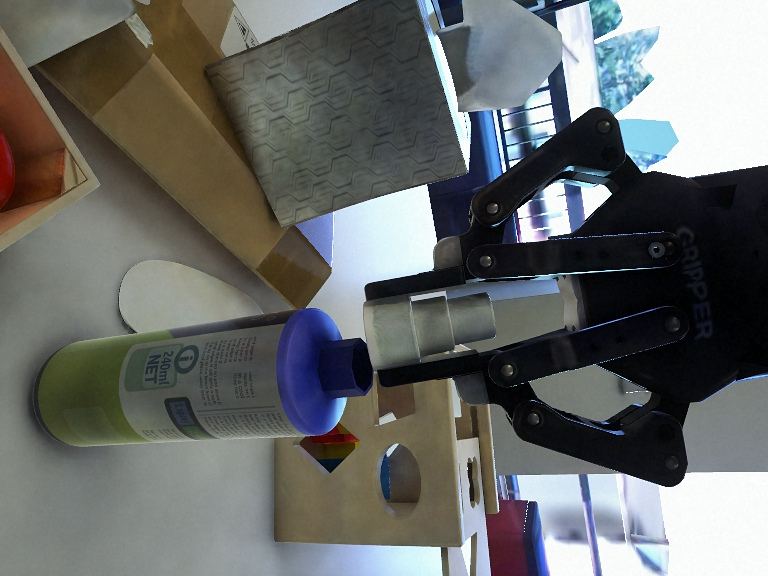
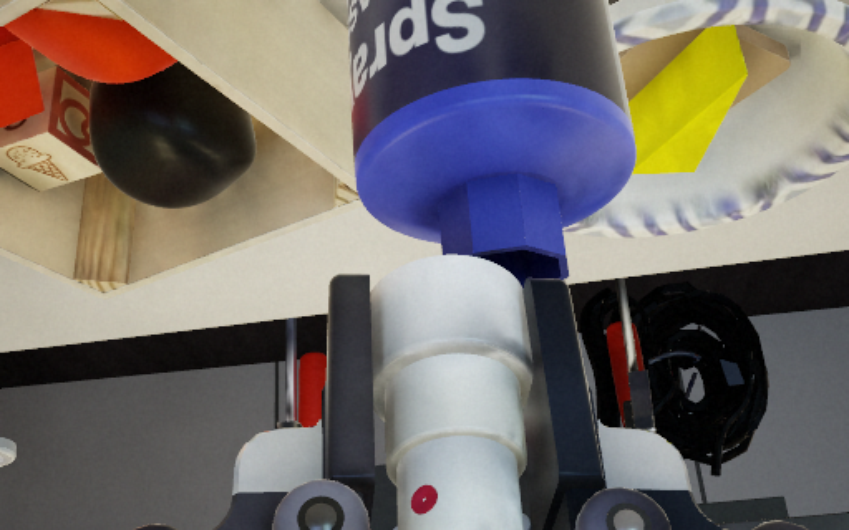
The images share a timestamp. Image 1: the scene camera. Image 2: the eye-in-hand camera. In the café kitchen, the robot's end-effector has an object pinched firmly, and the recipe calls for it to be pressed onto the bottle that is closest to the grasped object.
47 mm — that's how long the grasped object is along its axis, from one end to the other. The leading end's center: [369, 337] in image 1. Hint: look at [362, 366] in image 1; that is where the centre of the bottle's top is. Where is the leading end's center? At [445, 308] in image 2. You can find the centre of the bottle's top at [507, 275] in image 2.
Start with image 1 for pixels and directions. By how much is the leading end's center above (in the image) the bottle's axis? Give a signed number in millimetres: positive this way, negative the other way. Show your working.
Leading end at [369, 337], bottle at [362, 366]
Gap along the axis ≈ 5.2 mm
Pushed straight on, it lands at [357, 338]
Its miss has a component of 28.4 px up in the image
Scale that way ≈ 2.6 px/mm
Offset = 28.4 / 2.6 = 10.9 mm
Answer: +10.9
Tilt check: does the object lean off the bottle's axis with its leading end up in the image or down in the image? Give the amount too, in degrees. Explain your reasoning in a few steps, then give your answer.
Leading end at [369, 337]
30 mm back along its center line: [447, 323]
If it were straight, that would be at [445, 328]
The difference has a component of 4.6 px up in the image
At about 2.71 px/mm, that's 4.6 / 2.71 = 1.7 mm
Its tail end leans asin(1.7 / 30) = 3° that way, so its leading end points down in the image
Answer: Down, 3 degrees
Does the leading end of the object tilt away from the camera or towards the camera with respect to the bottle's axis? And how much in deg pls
Towards, 16 degrees
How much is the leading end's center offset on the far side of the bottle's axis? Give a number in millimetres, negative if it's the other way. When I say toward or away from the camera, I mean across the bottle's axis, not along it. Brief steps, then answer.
Image 1: leading end at [369, 337], bottle at [362, 366]
Image 2: leading end at [445, 308], bottle at [507, 275]
Let g be the gap along the axis, d the offset away from image 1's camera, and s the offset downward in image 1
s ≈ -10.9 mm
In image 1 it looks 3.7 mm out along the axis: 0.92 g + 0.4 d + 0.01 s = 3.7
In image 2 it looks 4.3 mm out along the axis: 0.9 g - 0.41 d + 0.12 s = 4.3
Solving: g = 5.2 mm, d = -2.3 mm
Answer: -2.3
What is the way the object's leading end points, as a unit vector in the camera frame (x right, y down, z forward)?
[-0.98, 0.17, 0.08]
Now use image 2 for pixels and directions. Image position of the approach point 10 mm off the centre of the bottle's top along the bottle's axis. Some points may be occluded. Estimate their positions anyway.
[514, 329]
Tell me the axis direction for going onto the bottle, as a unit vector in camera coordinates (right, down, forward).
[-0.07, -0.89, 0.45]
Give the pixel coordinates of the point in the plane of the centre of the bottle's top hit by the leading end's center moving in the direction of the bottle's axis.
[443, 281]
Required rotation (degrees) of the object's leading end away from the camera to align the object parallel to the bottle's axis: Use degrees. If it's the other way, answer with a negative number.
-16
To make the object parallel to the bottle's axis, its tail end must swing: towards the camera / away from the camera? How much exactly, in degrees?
Away, 16 degrees
